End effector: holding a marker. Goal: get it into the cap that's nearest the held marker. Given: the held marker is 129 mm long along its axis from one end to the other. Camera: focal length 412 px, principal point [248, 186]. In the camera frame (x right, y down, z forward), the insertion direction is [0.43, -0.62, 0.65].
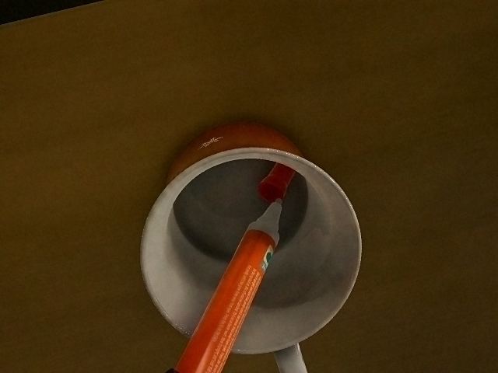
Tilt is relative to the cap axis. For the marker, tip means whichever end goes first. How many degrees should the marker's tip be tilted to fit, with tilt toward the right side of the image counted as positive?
4°
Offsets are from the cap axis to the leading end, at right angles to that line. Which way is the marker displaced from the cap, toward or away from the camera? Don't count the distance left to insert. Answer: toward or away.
toward
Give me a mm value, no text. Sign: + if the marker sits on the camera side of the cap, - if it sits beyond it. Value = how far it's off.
3.7
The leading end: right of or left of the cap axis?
right
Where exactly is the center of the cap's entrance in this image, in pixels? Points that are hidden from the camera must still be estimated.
[270, 192]
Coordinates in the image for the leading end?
[279, 199]
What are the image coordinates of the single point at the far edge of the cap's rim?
[266, 199]
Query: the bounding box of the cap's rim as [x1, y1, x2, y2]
[260, 183, 281, 201]
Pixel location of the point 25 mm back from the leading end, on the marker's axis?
[263, 233]
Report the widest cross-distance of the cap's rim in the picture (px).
23
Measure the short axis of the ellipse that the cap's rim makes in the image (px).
15
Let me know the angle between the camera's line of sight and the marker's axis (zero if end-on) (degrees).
48
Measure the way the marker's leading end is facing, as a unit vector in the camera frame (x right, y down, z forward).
[0.37, -0.64, 0.67]
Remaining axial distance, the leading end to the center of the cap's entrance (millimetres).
4.4 mm
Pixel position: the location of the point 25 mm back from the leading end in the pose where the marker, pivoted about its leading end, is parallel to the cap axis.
[260, 232]
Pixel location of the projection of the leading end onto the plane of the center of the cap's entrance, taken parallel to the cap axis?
[282, 194]
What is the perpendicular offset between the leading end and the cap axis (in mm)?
7.2
